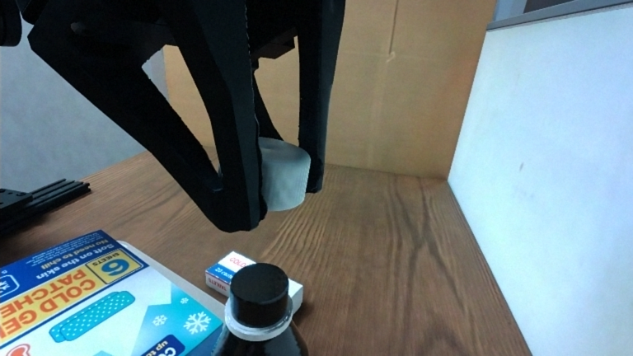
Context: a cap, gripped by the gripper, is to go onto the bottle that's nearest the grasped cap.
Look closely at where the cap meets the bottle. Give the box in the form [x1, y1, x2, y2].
[140, 56, 440, 356]
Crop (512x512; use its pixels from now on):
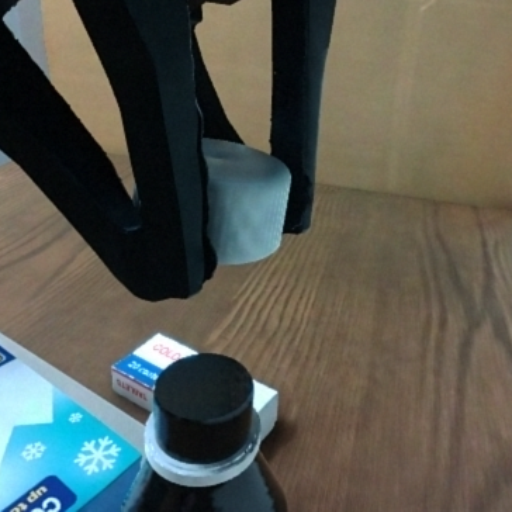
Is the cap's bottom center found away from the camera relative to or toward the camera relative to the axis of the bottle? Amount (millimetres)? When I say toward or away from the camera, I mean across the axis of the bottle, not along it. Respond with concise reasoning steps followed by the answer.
Bottom at (207,229), bottle at (204,383)
Gap along the axis ≈ 46.2 mm
Pushed straight on, it lands at (204,404)
Its miss has a component of 21.0 px toward the camera
Scale that way ≈ 2.9 px/mm
Offset = 21.0 / 2.9 = 7.2 mm
=> 7.2 mm toward
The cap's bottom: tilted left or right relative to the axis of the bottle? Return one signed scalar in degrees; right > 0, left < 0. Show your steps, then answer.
Bottom at (207,229)
10 mm back along its center line: (213,184)
If it were straight, that would be at (208,184)
The difference has a component of 5.6 px right
At about 5.11 px/mm, that's 5.6 / 5.11 = 1.1 mm
Its tail end leans asin(1.1 / 10) = 6° that way, so its bottom points left
=> -6
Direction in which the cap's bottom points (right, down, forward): [-0.19, 0.92, 0.35]
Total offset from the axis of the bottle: 7.2 mm
